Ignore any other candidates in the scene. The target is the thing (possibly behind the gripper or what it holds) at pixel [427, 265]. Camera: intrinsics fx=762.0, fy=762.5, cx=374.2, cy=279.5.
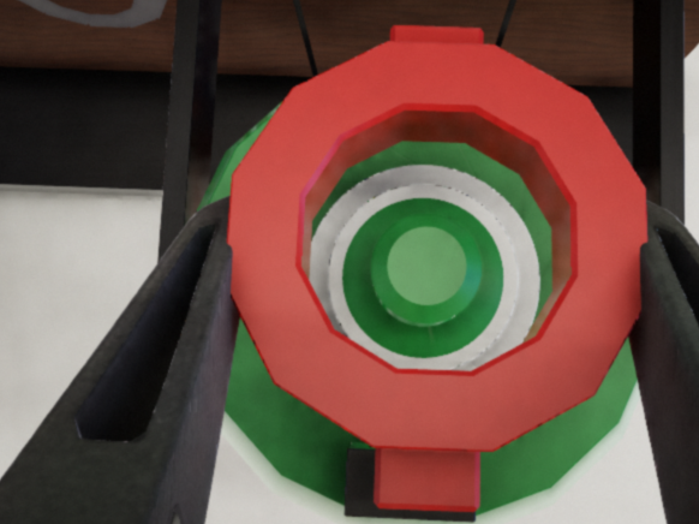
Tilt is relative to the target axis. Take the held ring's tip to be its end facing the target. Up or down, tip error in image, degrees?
Down 5.3°
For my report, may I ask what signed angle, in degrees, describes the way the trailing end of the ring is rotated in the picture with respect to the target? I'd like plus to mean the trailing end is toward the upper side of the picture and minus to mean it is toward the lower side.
+5.3°
